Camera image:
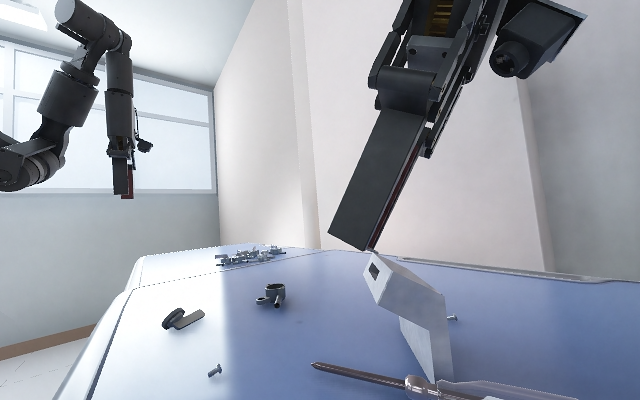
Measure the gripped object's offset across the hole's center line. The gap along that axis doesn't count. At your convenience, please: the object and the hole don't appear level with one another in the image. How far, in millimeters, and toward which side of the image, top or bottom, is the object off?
Toward the top, 10.5 mm
